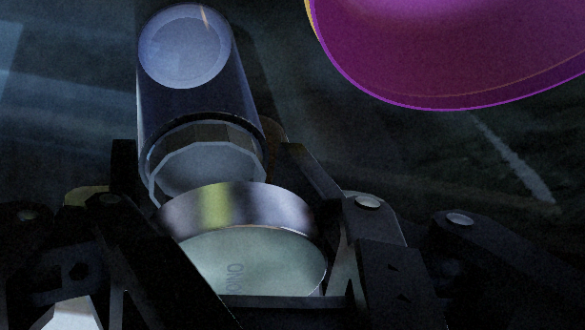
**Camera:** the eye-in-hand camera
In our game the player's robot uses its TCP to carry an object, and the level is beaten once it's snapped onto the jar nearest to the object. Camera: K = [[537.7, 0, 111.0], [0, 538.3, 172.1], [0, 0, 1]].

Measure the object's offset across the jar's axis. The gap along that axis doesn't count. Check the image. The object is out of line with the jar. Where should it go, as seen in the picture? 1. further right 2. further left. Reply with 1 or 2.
2
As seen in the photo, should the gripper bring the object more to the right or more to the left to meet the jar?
It should bring it more to the left.
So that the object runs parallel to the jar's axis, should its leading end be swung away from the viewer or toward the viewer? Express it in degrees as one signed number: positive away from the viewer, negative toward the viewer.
5
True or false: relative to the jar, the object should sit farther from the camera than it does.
True
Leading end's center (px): (226, 237)
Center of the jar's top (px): (206, 186)
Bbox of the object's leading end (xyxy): [141, 180, 314, 281]
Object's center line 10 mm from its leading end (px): (232, 271)
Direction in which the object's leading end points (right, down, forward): [0.00, -0.74, 0.68]
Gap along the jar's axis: 34 mm
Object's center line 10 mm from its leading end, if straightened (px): (232, 268)
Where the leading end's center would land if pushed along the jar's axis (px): (210, 150)
